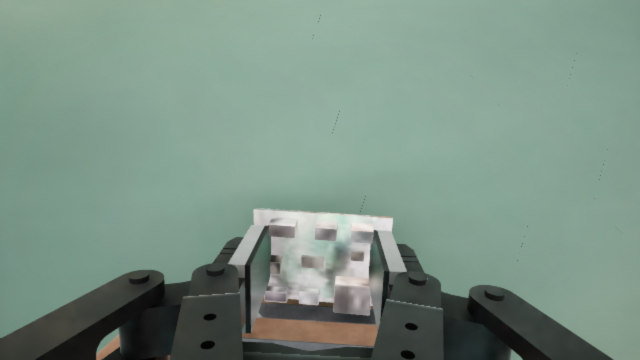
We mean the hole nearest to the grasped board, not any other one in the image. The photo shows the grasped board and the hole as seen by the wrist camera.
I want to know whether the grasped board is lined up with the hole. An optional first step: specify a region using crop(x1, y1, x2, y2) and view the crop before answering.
crop(220, 130, 450, 360)
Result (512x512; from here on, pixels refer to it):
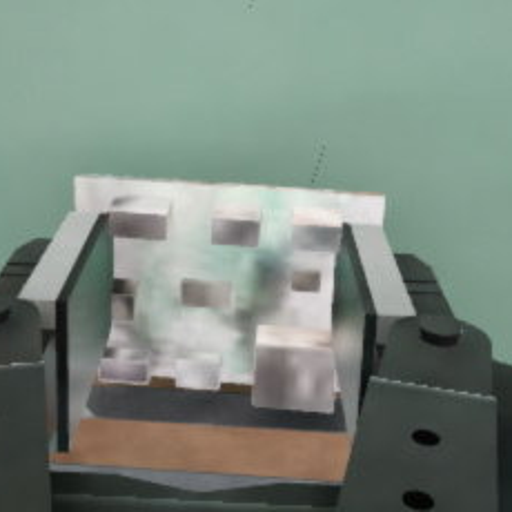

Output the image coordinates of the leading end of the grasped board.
[219, 391]

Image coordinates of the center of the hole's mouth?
[220, 408]

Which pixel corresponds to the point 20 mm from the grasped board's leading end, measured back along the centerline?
[222, 291]

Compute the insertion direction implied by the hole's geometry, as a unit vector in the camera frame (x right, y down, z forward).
[-0.02, 0.99, 0.15]

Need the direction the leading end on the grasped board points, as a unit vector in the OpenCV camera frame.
[-0.03, 0.95, 0.32]

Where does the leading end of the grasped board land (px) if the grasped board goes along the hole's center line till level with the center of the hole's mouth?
[219, 401]

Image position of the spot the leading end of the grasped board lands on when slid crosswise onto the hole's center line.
[220, 398]

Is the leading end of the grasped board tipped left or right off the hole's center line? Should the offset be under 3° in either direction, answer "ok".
ok

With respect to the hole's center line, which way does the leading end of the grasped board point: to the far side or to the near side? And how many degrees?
10.0° to the far side

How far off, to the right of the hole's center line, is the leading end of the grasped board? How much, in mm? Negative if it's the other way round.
0
